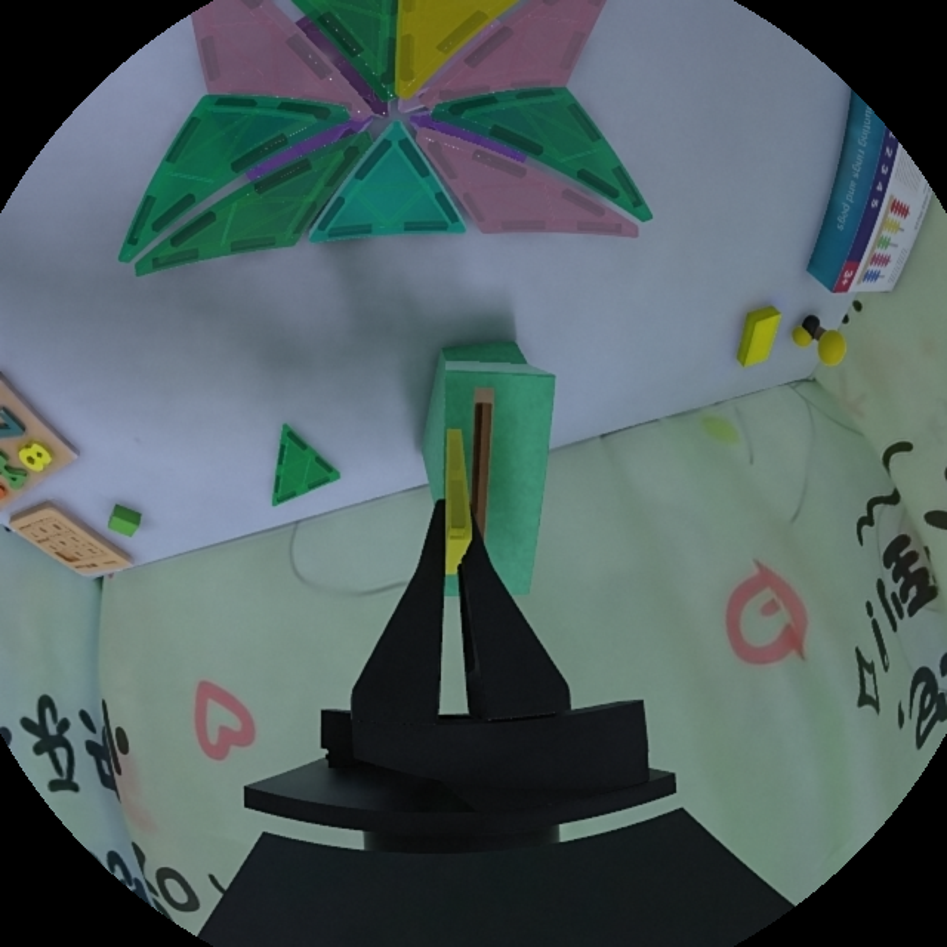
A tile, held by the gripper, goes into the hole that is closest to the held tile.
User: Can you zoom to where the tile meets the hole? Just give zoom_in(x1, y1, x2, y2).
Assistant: zoom_in(260, 340, 610, 690)
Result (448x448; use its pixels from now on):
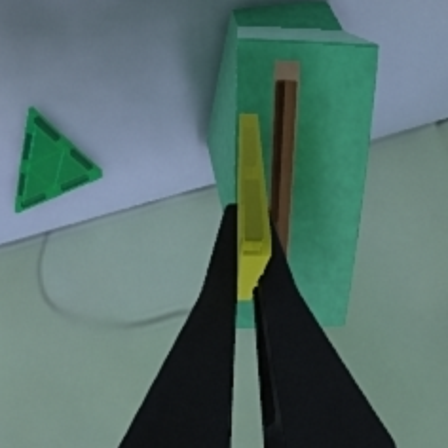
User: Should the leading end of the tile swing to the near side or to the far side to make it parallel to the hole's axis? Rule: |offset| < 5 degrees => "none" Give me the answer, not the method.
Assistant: none
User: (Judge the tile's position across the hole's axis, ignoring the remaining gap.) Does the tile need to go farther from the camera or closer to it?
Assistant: Closer to the camera, by 4.6 mm.
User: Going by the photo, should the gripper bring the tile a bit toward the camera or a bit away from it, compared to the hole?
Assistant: A bit toward the camera, 4.6 mm.
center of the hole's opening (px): (281, 182)
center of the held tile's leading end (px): (245, 214)
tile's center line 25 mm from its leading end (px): (246, 257)
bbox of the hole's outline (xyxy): [267, 80, 297, 268]
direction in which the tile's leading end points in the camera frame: [-0.06, -0.42, 0.90]
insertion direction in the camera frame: [-0.07, -0.36, 0.93]
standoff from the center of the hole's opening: 12.3 mm
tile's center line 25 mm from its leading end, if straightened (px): (247, 252)
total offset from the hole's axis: 14.5 mm
